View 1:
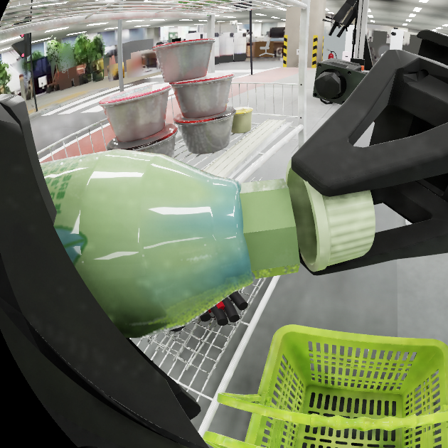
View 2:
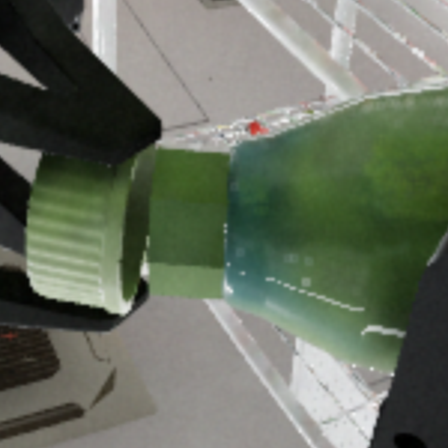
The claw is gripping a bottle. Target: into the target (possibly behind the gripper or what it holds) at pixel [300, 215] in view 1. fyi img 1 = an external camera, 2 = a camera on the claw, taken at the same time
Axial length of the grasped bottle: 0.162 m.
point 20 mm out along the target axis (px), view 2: [251, 239]

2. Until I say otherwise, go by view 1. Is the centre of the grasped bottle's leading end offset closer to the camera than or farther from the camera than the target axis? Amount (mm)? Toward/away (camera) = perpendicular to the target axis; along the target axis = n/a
farther, 1.2 mm

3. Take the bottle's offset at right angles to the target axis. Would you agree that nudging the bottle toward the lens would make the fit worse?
No
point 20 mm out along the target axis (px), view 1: [230, 229]
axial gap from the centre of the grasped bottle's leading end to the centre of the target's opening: 3.2 mm
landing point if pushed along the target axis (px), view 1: [301, 223]

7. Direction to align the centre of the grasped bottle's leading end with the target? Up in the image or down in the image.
up

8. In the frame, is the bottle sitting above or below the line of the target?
Below

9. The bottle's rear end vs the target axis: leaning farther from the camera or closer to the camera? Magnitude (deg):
farther, 5 degrees

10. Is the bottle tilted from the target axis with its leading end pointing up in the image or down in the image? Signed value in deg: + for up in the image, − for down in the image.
-3

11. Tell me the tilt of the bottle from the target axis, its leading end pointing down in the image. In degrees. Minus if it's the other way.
3
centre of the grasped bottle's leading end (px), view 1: [290, 225]
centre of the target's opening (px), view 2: [137, 222]
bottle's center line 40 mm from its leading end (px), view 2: [386, 230]
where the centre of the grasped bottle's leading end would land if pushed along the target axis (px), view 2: [136, 213]
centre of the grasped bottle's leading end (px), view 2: [154, 216]

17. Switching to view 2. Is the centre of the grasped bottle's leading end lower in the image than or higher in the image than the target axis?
higher

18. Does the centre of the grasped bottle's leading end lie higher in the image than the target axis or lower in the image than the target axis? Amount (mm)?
higher, 1.6 mm

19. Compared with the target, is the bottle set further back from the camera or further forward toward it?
Further forward

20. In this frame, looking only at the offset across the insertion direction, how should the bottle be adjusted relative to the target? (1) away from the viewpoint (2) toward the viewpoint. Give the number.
1
